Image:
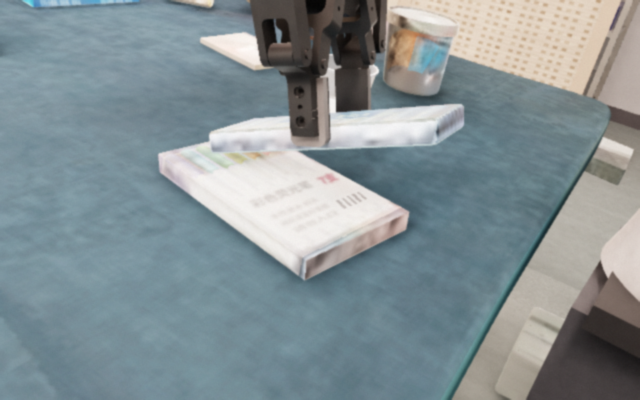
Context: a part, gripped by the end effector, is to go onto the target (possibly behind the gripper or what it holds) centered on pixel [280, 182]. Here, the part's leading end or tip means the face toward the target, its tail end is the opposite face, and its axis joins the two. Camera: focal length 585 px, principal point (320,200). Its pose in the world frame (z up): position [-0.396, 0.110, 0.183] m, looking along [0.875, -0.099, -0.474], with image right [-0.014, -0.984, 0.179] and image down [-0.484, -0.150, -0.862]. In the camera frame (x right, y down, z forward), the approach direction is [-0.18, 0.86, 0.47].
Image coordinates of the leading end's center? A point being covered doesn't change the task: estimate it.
(332,141)

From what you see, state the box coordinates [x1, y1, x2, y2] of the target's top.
[151, 128, 410, 260]

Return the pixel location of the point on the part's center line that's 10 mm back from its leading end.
(330,124)

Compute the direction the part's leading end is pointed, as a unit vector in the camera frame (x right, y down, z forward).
[0.13, 0.96, 0.25]

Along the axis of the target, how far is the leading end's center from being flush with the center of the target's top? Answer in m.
0.032 m

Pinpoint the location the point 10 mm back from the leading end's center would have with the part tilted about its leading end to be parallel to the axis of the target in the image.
(336,126)

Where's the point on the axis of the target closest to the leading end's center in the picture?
(287,135)

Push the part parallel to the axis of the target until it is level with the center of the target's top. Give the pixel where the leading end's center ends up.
(323,186)

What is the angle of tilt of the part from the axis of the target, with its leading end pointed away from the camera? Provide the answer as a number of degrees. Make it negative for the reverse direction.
-13

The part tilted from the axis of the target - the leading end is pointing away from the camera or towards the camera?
towards

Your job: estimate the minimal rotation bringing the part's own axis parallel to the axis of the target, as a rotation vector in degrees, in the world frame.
[17, -14, 0]

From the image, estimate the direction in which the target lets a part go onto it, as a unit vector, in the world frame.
[0.00, 0.00, -1.00]

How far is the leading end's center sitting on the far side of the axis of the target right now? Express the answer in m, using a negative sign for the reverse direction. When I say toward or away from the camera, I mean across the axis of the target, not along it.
+0.005

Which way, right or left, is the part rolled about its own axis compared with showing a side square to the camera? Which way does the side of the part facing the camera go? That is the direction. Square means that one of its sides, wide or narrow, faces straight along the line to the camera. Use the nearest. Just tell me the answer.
left

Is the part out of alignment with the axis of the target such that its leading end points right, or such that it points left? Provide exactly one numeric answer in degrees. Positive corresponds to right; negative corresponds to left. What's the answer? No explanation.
+18

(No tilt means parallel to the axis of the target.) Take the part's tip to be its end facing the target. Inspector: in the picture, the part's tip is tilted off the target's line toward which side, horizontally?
Right

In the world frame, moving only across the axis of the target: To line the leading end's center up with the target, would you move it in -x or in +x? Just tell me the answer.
-x

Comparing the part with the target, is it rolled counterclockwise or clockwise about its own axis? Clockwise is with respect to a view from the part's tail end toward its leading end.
counterclockwise

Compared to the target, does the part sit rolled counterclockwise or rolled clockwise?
counterclockwise
